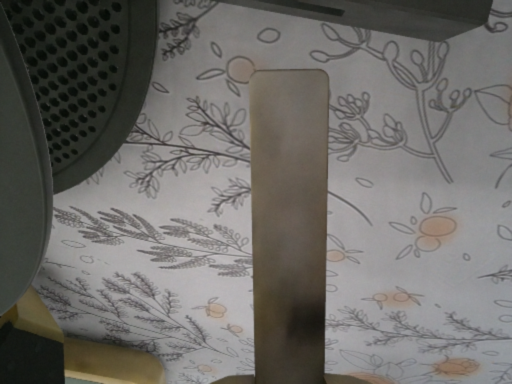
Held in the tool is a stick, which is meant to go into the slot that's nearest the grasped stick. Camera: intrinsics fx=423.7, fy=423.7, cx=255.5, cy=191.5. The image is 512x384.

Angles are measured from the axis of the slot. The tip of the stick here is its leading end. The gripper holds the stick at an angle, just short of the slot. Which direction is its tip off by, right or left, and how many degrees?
Left, 11 degrees
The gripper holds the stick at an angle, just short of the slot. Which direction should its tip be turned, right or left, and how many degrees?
Right, 11 degrees
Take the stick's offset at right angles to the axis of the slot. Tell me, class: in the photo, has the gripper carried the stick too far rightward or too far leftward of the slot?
It has carried it too far rightward.
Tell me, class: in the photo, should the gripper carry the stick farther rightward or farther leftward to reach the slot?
It should carry it farther leftward.
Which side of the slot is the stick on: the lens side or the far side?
the far side
